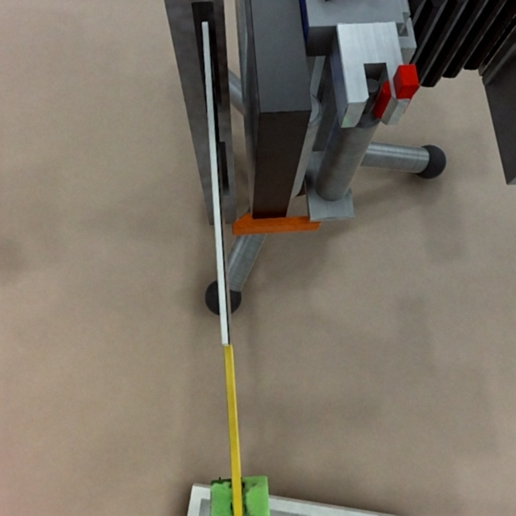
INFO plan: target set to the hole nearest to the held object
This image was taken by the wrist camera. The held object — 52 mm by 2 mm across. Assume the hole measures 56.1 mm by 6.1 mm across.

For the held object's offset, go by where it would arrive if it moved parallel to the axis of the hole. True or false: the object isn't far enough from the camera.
True

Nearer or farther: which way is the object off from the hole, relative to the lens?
Nearer

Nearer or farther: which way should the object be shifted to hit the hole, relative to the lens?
Farther

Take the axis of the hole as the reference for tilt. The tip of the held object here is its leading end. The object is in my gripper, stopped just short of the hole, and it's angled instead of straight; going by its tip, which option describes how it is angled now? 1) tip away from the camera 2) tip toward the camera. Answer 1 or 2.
2

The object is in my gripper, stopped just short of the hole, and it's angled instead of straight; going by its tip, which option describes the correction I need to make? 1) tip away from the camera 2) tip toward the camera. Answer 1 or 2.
1

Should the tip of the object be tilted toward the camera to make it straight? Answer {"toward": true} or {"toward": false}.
{"toward": false}
